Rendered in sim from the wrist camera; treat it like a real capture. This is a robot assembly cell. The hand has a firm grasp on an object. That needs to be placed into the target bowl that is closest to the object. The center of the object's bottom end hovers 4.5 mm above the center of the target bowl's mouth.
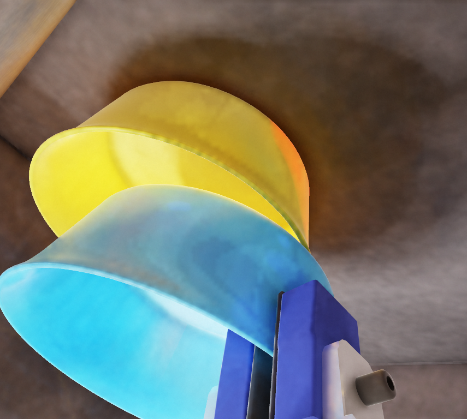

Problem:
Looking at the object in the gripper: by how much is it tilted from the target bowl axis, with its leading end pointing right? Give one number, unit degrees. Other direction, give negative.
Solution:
3
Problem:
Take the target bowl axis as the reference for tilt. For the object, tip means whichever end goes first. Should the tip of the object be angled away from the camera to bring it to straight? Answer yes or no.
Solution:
no
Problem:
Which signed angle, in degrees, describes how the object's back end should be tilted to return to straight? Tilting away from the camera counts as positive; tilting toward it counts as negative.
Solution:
+2°
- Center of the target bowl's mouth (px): (166, 244)
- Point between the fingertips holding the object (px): (291, 319)
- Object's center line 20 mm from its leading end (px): (190, 315)
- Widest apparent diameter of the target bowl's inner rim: 295 px
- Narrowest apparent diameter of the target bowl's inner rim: 152 px
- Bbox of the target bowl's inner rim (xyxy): [34, 131, 307, 319]
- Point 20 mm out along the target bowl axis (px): (145, 286)
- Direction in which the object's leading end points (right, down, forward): [0.34, -0.69, 0.63]
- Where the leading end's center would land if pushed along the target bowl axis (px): (215, 262)
